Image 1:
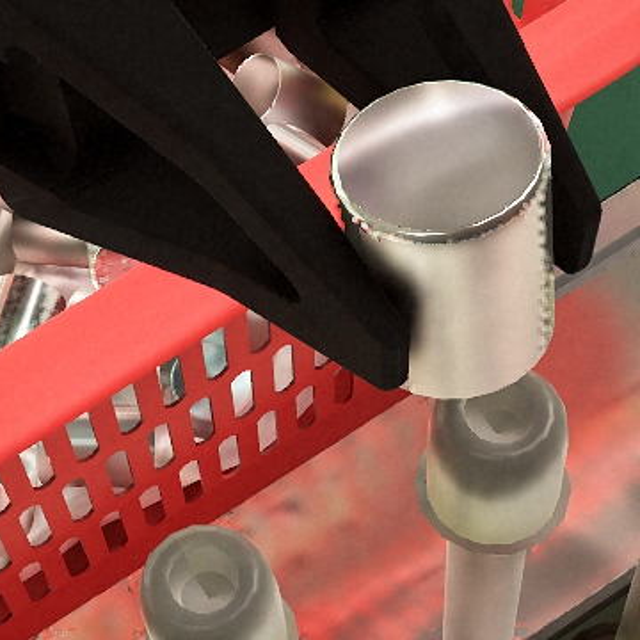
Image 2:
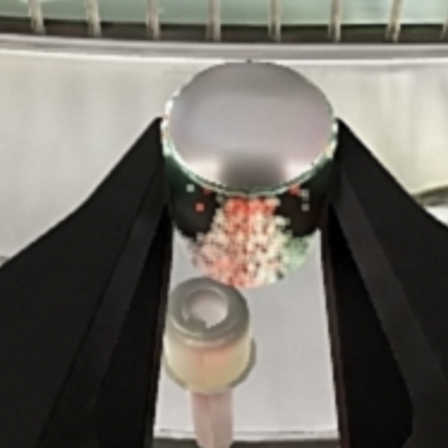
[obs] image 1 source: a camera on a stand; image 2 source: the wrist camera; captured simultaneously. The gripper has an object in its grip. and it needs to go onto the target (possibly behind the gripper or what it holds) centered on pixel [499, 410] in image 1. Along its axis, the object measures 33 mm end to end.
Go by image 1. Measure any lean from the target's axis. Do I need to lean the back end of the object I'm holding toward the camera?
Yes.
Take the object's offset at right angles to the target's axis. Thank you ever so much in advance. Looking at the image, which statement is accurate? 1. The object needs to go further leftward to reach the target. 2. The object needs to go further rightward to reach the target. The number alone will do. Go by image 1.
2
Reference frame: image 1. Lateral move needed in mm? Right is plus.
6.6 mm
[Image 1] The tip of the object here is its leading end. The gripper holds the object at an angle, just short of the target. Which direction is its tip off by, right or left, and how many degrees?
Right, 4 degrees
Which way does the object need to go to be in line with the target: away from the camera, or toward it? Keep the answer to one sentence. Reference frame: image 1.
It needs to go away from the camera.
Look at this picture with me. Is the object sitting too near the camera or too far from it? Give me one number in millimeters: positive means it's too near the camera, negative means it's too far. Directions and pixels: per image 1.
+5.3 mm
